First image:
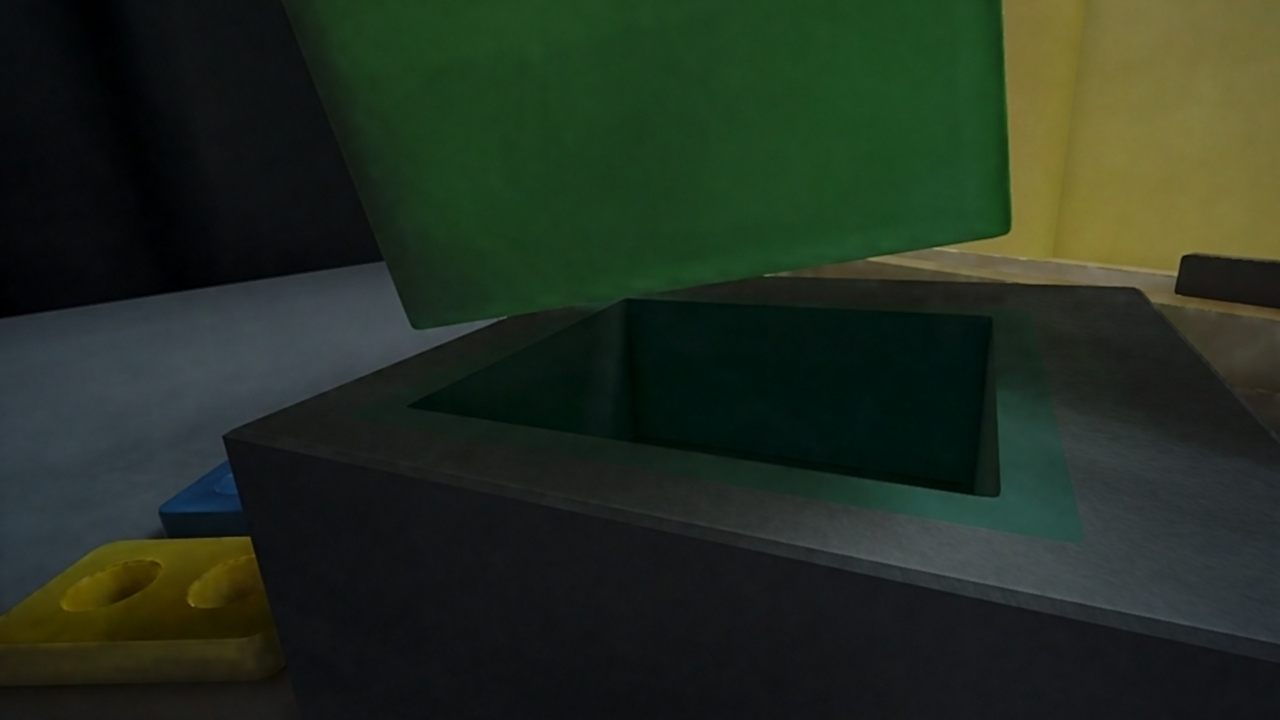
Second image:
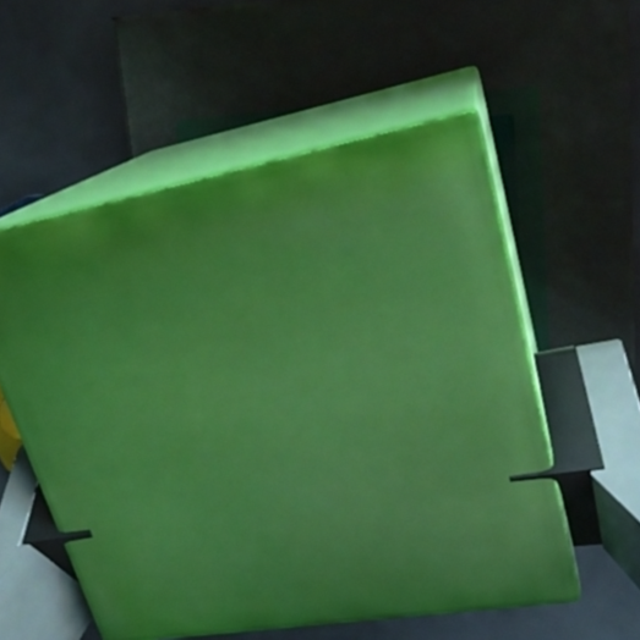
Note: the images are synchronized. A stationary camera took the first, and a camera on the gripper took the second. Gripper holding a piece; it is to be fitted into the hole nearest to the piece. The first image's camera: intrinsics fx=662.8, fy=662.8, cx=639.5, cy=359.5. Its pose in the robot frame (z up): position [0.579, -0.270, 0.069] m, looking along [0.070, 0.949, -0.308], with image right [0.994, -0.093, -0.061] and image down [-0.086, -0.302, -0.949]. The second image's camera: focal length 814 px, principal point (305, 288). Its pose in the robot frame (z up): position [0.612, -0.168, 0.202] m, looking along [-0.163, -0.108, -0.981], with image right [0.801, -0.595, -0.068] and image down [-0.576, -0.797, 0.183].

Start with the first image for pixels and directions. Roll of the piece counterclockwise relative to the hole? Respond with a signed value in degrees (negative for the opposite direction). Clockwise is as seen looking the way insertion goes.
9
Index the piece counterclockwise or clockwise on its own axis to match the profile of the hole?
Clockwise
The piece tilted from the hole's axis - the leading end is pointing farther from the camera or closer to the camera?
Farther
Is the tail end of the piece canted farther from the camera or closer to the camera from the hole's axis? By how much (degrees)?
Closer, 5°
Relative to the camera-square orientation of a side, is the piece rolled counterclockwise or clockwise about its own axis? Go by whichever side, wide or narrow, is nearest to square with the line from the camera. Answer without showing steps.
Clockwise
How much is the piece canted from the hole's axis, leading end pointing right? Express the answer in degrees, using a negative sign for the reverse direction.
10
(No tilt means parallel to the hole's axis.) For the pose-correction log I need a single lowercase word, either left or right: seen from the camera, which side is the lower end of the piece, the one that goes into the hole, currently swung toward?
right
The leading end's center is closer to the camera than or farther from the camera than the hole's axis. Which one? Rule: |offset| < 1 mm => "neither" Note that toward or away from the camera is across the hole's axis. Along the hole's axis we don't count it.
Farther
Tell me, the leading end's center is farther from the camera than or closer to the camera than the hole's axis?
Farther
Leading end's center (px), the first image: (713, 225)
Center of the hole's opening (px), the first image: (733, 356)
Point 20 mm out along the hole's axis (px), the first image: (730, 197)
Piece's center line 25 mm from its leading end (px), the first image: (670, 16)
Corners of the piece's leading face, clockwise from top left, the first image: (409, 334), (581, 220), (935, 146), (1016, 238)
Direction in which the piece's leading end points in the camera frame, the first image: [0.24, 0.90, 0.35]
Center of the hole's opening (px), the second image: (366, 268)
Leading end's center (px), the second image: (343, 260)
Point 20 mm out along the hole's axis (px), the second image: (367, 287)
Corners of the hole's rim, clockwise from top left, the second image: (201, 141), (513, 112), (526, 392), (231, 411)
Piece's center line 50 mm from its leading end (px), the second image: (281, 379)
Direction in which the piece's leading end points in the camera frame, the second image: [0.19, -0.32, 0.93]
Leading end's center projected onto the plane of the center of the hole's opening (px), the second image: (345, 248)
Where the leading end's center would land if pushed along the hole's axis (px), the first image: (716, 344)
